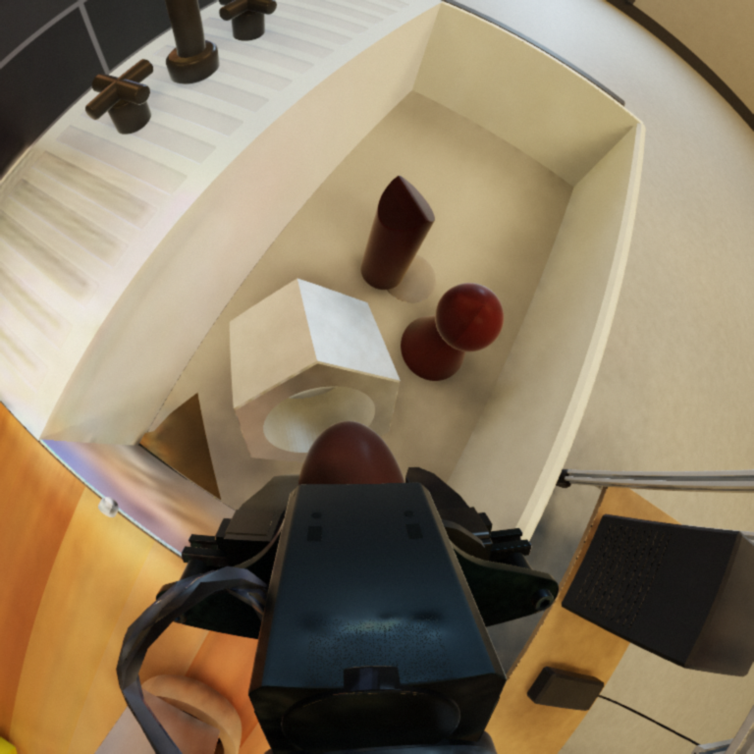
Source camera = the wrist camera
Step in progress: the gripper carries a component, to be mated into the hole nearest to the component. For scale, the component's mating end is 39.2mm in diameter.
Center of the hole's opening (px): (320, 423)
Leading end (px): (345, 422)
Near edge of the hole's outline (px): (309, 389)
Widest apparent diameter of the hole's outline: 114 px
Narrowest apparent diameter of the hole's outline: 62 px
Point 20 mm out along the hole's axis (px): (331, 467)
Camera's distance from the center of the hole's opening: 15.3 cm
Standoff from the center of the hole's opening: 7 mm
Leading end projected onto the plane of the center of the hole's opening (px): (341, 407)
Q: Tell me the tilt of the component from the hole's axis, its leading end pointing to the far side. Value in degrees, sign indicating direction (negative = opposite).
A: -16
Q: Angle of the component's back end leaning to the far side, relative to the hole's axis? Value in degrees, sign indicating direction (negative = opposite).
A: 16
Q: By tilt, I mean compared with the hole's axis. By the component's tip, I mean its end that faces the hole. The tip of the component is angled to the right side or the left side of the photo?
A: It is angled to the right side.
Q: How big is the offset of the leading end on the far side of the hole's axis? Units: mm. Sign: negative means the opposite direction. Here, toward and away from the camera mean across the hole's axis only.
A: -7
